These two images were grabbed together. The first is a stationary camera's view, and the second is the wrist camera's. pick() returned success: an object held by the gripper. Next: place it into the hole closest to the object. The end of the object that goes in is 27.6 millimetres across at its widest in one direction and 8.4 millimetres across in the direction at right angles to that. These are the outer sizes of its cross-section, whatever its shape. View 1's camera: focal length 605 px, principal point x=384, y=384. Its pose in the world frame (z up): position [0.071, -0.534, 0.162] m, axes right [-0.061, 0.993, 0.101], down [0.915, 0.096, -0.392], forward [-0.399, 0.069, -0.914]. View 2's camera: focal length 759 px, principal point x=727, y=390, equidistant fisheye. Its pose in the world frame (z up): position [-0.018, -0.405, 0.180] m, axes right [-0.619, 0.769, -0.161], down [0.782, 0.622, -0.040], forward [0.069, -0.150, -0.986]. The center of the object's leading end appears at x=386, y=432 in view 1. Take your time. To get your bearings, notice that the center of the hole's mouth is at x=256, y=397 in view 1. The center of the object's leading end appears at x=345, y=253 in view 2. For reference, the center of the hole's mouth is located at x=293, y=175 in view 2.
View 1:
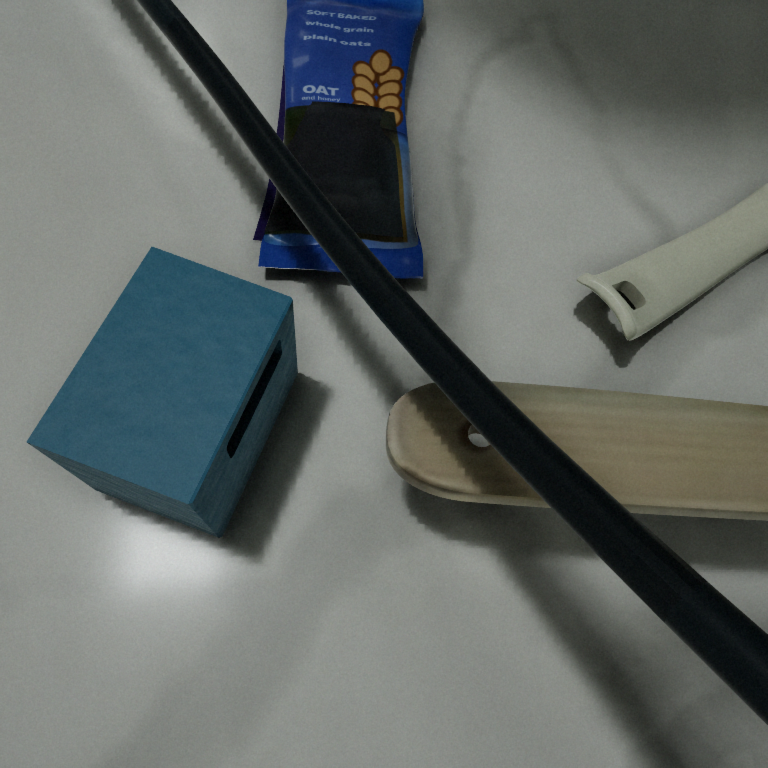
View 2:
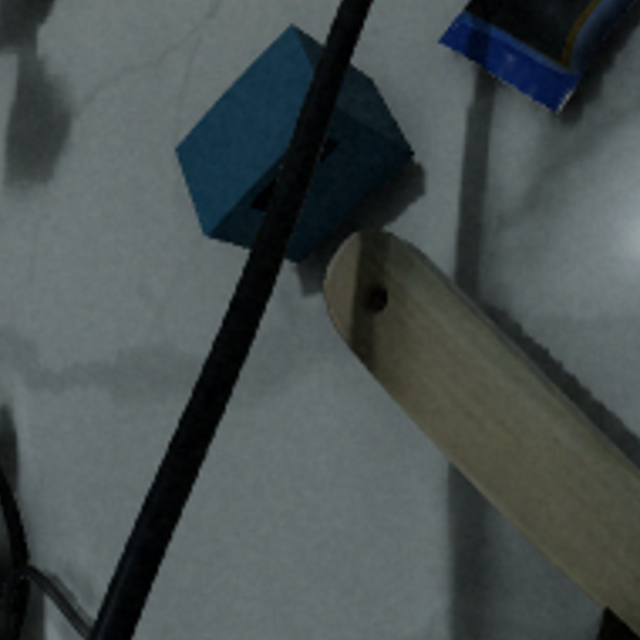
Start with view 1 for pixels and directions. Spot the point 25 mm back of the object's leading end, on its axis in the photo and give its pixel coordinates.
x=495, y=442
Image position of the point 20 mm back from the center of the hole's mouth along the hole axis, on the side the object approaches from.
x=338, y=428
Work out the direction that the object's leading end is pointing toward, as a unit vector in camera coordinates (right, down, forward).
[-1.00, -0.09, 0.03]
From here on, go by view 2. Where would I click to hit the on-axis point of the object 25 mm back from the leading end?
x=398, y=313
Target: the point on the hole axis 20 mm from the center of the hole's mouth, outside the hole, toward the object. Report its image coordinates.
x=319, y=230
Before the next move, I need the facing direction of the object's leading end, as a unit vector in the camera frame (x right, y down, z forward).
[-0.73, -0.64, 0.24]
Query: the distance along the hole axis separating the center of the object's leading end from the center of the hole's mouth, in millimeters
30
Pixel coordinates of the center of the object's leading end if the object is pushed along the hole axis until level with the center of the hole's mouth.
x=304, y=167
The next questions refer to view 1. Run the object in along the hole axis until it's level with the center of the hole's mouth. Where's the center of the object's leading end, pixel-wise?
x=262, y=386
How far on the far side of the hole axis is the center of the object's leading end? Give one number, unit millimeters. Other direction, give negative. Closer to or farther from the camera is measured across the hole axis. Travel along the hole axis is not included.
+2
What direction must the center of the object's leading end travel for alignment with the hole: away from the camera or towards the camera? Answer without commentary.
towards
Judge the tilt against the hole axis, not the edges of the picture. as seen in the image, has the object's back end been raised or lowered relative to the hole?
it's been raised.
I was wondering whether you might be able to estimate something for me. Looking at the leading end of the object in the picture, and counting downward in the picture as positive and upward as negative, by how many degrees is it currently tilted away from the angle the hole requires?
+15.0°
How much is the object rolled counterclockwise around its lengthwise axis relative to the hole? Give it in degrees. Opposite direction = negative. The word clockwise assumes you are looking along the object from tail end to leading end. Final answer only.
+0.4
